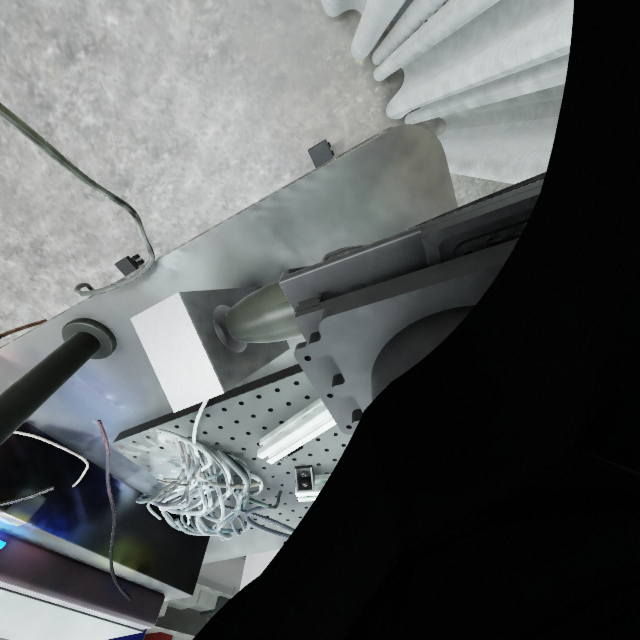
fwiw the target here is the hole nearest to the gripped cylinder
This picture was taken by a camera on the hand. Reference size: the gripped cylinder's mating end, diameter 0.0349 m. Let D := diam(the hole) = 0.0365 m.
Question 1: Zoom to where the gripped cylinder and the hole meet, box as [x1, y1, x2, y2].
[200, 270, 320, 390]
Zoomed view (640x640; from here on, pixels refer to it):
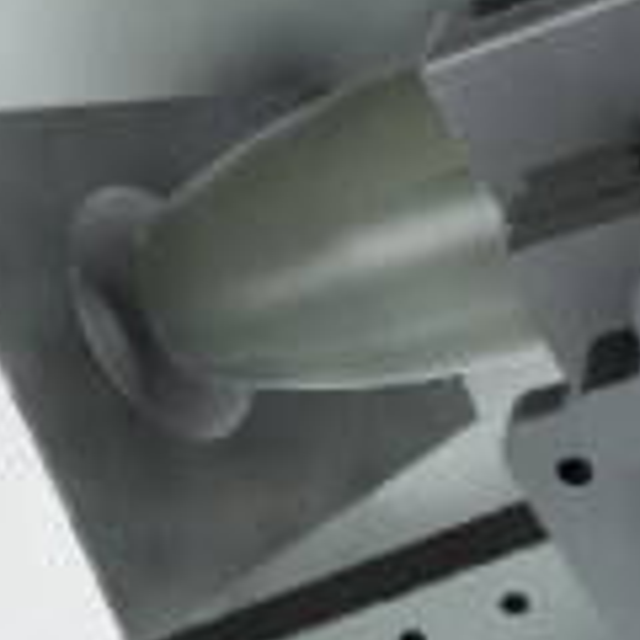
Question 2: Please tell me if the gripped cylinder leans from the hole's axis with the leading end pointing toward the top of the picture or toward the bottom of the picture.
Up
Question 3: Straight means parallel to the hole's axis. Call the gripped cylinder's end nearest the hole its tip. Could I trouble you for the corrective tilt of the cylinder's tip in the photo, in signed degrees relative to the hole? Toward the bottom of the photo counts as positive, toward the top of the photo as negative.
+6°
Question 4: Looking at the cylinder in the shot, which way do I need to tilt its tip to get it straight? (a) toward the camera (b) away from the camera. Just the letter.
a
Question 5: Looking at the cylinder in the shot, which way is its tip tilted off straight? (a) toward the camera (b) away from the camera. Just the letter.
b
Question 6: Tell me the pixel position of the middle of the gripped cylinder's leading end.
[194, 295]
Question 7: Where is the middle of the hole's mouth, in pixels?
[167, 311]
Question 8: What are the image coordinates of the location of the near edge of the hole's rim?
[91, 347]
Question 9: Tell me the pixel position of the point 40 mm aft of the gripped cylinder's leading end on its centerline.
[455, 212]
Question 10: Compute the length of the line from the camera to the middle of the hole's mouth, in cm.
21.8 cm
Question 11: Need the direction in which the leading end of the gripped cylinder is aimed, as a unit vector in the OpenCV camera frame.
[-0.91, 0.26, 0.33]
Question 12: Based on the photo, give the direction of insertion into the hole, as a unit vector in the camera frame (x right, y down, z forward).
[-0.88, 0.38, 0.29]
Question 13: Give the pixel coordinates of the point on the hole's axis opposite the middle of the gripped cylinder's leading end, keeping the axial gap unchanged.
[196, 298]
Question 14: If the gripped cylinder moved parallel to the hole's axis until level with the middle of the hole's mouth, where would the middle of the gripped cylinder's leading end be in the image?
[165, 309]
